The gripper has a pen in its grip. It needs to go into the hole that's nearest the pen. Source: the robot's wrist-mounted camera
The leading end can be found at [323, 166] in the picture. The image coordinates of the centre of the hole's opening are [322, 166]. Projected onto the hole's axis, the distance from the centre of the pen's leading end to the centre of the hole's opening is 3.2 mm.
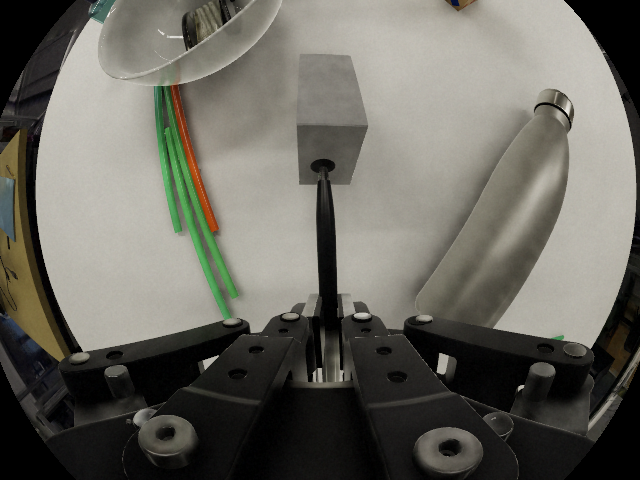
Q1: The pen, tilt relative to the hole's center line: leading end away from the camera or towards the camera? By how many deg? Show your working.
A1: If it were straight, the pen would be seen about 54° from end-on
It's seen about 76° from end-on
Its tail end leans 76 - 54 = 22° away from the camera, so its leading end points towards the camera
=> towards, 22°
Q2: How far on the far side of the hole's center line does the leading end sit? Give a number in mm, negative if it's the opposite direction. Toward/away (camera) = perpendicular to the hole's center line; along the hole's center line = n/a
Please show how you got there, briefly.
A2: Leading end at [323, 166], hole at [322, 166]
Gap along the axis ≈ 3.2 mm
Pushed straight in, it lands at [323, 161]
Its miss has a component of 4.8 px towards the camera
Scale that way ≈ 1.21 px/mm
Offset = 4.8 / 1.21 = 4.0 mm
=> -4.0
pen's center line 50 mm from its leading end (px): [327, 273]
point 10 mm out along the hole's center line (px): [323, 183]
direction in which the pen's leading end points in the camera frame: [-0.04, -1.00, -0.06]
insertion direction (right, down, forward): [-0.03, -0.95, 0.31]
